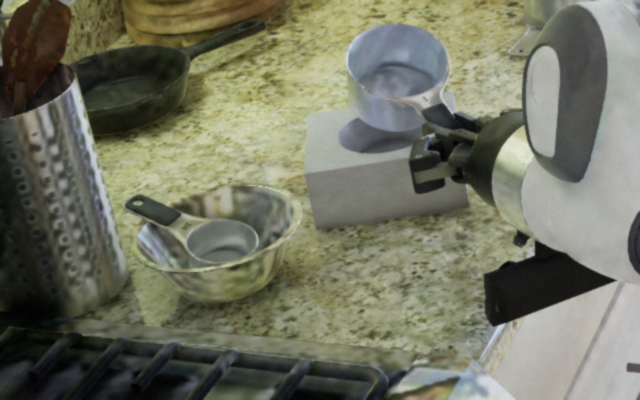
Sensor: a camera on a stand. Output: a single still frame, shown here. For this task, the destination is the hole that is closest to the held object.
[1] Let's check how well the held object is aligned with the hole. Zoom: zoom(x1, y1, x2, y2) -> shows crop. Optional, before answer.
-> zoom(270, 0, 480, 210)
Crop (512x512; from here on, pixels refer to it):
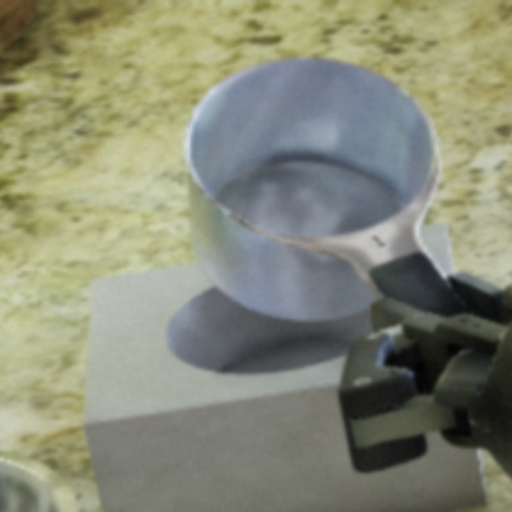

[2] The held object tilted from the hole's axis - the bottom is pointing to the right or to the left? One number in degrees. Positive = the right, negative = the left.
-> -10

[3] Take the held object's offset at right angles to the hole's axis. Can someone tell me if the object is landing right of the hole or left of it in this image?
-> It's landing right of it.

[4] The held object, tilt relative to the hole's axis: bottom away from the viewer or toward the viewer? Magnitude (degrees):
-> Away, 23 degrees

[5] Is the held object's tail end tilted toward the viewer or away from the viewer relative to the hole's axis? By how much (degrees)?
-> Toward, 23 degrees

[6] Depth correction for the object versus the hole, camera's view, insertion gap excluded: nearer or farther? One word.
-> nearer

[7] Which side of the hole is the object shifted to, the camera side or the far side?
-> The far side, 13.2 mm.

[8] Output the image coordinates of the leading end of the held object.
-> (304, 239)

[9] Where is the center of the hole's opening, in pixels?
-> (284, 317)

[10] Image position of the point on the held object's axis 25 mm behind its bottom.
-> (308, 189)

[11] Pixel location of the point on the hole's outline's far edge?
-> (275, 266)

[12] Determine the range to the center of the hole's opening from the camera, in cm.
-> 142.5 cm

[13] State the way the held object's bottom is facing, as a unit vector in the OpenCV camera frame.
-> [-0.01, 0.64, 0.77]

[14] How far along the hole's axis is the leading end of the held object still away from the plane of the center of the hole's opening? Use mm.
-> 21.9 mm

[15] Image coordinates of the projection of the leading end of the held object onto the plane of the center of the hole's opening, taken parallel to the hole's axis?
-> (314, 294)

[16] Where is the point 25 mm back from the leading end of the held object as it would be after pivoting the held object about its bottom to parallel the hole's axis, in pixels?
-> (293, 174)
